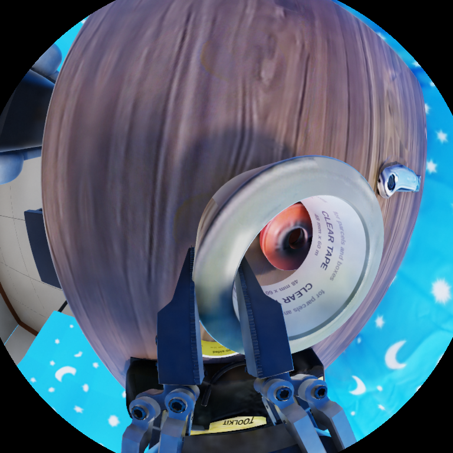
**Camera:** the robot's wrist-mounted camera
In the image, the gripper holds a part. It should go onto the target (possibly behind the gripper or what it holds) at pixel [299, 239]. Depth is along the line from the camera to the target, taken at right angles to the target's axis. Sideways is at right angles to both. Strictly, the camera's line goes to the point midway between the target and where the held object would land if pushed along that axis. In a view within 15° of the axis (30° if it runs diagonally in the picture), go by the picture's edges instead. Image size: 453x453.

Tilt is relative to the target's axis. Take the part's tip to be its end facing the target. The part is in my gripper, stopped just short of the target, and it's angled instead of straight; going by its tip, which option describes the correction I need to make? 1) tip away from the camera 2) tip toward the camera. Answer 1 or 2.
2
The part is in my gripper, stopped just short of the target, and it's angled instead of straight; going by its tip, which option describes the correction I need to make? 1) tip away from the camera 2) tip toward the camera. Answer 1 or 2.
2
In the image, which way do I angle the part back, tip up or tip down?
Tip up
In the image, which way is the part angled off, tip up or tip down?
Tip down
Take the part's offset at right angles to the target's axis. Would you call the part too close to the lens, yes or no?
Yes
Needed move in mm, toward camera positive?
-27.7 mm
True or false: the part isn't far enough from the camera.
True
